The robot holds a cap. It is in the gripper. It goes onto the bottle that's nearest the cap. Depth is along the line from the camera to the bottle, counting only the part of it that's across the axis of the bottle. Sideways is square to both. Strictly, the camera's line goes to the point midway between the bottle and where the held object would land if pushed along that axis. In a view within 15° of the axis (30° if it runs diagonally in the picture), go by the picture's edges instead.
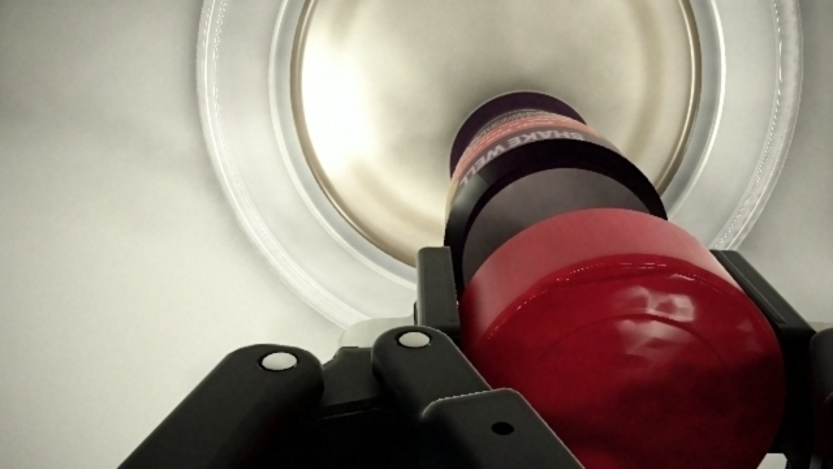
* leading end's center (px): (593,343)
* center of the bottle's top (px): (562,266)

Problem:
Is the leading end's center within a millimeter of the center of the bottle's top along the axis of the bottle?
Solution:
no
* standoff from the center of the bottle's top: 34.1 mm
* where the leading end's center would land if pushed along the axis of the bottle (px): (568,278)

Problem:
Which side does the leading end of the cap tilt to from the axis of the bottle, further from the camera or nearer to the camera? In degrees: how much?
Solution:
nearer, 5.1 degrees

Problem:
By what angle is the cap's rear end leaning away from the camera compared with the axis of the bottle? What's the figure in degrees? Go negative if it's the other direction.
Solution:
+5.1

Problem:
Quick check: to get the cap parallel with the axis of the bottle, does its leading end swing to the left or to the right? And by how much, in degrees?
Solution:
right, 1.1 degrees

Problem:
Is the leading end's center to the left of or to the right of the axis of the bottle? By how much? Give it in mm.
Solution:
right, 0.2 mm

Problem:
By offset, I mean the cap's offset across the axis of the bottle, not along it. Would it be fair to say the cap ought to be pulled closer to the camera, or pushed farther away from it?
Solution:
pulled

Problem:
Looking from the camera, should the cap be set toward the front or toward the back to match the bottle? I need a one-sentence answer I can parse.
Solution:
It should be set toward the front.
